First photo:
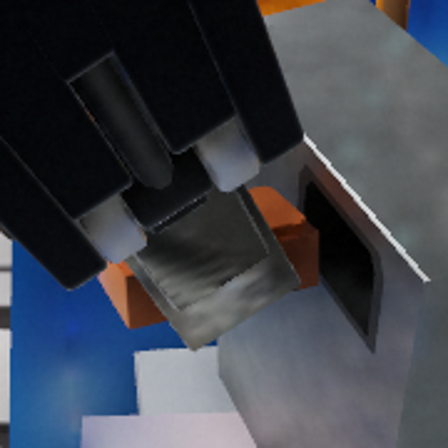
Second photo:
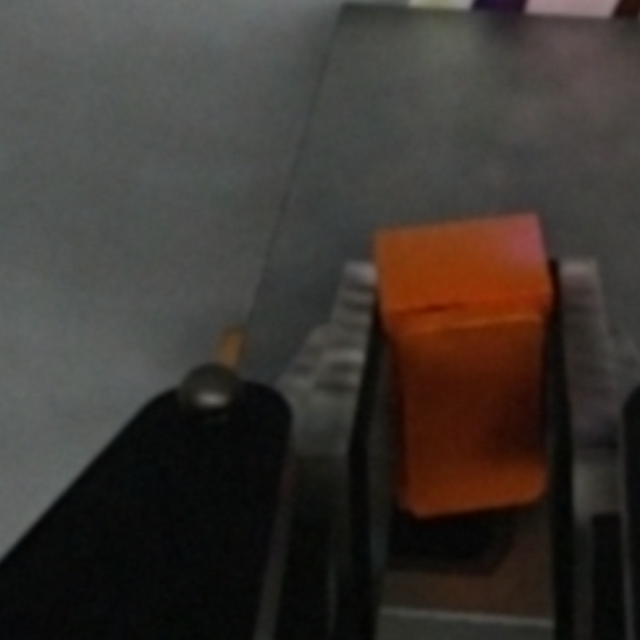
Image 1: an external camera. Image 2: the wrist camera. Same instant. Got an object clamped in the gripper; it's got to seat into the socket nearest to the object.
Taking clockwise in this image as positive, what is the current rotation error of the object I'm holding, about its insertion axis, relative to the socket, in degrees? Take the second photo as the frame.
-14°

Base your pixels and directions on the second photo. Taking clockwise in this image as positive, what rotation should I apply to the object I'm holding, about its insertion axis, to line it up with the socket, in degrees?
+14°

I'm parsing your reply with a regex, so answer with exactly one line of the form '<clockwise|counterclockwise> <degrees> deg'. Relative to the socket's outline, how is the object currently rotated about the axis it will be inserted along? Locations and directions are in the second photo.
counterclockwise 14 deg

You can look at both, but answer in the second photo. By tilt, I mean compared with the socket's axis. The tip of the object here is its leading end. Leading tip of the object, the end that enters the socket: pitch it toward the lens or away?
Toward the lens

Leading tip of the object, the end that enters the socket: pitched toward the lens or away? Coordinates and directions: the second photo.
Away

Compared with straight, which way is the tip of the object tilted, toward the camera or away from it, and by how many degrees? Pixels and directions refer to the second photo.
Away from the camera, 4°

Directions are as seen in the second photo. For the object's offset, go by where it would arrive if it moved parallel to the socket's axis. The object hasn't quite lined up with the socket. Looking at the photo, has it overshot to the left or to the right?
It has overshot to the right.

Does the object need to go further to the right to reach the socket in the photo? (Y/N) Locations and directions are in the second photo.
N
